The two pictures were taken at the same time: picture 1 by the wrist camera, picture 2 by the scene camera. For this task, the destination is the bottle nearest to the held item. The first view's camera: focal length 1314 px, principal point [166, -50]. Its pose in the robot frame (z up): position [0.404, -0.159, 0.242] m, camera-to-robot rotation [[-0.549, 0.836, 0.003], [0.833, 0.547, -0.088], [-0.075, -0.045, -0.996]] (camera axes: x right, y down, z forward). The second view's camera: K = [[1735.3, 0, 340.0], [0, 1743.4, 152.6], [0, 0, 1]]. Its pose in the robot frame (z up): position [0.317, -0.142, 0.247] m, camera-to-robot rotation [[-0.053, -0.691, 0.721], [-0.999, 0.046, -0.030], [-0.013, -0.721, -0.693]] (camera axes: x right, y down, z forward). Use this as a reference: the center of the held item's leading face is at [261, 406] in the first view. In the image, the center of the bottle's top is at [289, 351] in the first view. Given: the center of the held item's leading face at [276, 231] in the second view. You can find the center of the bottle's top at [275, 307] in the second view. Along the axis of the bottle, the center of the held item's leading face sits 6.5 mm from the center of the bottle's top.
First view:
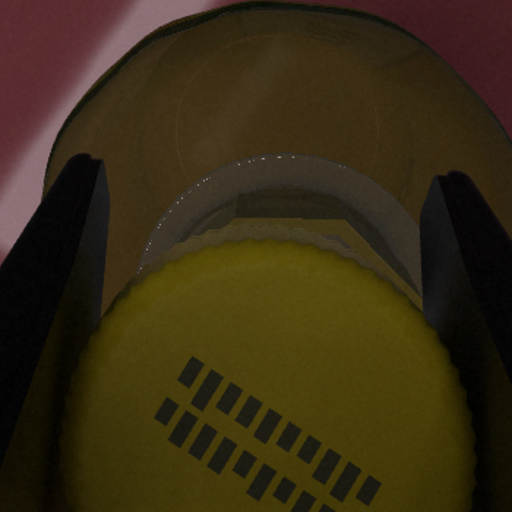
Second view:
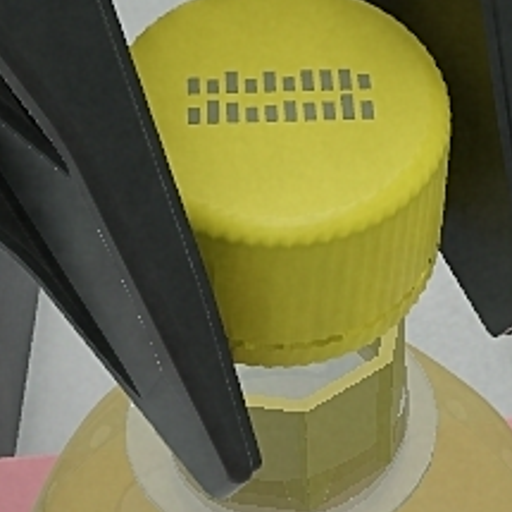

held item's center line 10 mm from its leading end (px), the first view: [263, 429]
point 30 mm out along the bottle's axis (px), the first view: [296, 462]
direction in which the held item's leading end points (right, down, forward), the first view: [0.05, 0.16, 0.99]
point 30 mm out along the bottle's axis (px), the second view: [262, 78]
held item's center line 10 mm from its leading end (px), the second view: [276, 165]
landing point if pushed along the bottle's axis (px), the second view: [278, 276]
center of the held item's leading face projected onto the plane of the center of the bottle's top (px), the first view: [261, 385]
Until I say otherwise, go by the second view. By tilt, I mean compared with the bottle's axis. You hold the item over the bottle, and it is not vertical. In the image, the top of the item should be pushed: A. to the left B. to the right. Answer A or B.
A
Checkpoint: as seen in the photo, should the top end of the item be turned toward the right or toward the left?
left
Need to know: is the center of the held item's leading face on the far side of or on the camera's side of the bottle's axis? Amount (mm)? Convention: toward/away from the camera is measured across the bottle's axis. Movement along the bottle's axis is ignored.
4.1 mm to the far side
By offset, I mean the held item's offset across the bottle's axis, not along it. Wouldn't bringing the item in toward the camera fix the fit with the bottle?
Yes
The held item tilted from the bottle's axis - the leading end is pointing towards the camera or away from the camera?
away
